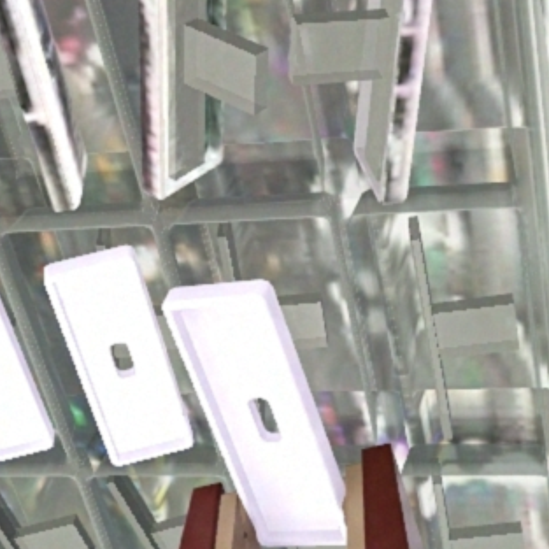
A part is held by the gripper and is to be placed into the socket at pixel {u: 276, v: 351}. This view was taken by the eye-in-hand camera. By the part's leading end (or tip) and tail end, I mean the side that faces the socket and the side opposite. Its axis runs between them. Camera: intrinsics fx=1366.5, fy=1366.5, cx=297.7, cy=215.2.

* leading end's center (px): (268, 411)

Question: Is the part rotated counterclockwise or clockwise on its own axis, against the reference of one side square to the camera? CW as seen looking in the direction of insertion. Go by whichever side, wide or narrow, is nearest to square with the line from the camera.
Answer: counterclockwise

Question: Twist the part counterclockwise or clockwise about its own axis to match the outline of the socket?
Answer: clockwise

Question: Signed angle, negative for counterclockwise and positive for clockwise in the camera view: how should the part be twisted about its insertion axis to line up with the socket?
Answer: 6°

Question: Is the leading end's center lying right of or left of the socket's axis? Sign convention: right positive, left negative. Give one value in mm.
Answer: 1.1

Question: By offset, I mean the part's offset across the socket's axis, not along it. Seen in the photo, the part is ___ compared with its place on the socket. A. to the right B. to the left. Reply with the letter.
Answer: A
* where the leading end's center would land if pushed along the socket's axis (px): (305, 285)
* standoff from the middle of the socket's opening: 23.2 mm
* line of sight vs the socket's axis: 42 degrees
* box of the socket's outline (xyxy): [163, 218, 379, 466]

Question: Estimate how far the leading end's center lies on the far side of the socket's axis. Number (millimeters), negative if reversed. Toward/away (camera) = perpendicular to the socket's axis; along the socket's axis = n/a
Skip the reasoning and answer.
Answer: -12.1

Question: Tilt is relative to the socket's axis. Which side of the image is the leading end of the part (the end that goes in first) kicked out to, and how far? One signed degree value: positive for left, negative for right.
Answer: -4°
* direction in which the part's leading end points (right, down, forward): [0.25, -0.55, 0.80]
